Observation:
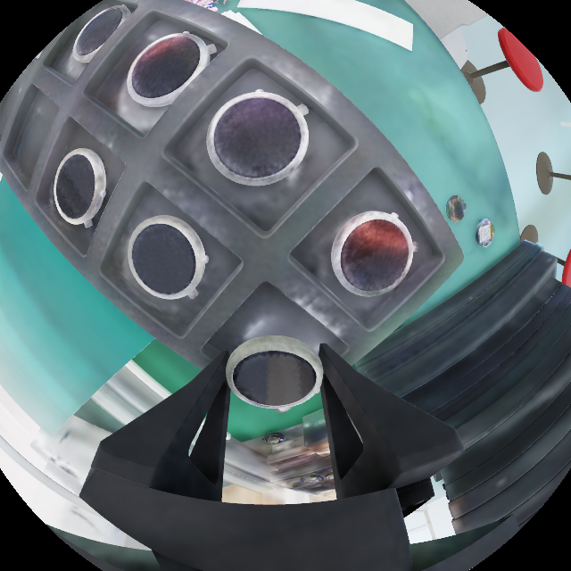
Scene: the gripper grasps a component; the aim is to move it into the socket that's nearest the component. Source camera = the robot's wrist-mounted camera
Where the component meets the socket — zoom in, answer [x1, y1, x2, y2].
[120, 150, 390, 420]
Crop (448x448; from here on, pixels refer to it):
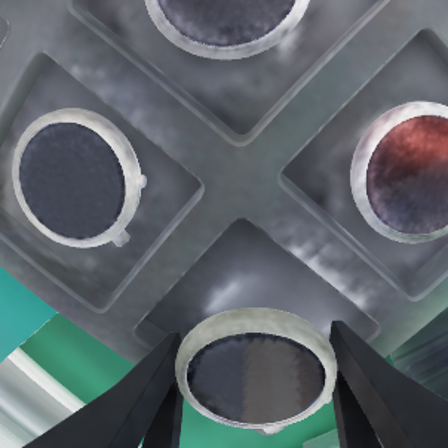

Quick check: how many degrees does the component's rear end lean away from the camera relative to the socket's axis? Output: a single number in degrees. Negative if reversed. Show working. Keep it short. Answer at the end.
Leading end at (256, 365)
10 mm back along its center line: (255, 390)
If it were straight, that would be at (256, 390)
The difference has a component of 0.1 px farther from the camera
At about 2.38 px/mm, that's 0.1 / 2.38 = 0.0 mm
Its rear end leans asin(0.0 / 10) = 0° that way
Answer: 0

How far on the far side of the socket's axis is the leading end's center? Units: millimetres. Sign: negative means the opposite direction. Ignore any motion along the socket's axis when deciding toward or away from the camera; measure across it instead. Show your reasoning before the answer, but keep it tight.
Leading end at (256, 365), socket at (255, 335)
Gap along the axis ≈ 19.4 mm
Pushed straight in, it lands at (256, 324)
Its miss has a component of 11.7 px closer to the camera
Scale that way ≈ 2.29 px/mm
Offset = 11.7 / 2.29 = 5.1 mm
Answer: -5.1

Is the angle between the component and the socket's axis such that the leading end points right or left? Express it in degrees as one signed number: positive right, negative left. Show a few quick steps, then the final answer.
Leading end at (256, 365)
10 mm back along its center line: (255, 390)
If it were straight, that would be at (256, 390)
The difference has a component of 0.3 px left
At about 3.72 px/mm, that's 0.3 / 3.72 = 0.1 mm
Its rear end leans asin(0.1 / 10) = 1° that way, so its leading end points right
Answer: +1
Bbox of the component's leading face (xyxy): [179, 304, 333, 411]
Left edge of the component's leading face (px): (180, 362)
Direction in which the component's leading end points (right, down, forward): [-0.03, -0.41, 0.91]
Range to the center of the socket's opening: 13.2 cm
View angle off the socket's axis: 40°
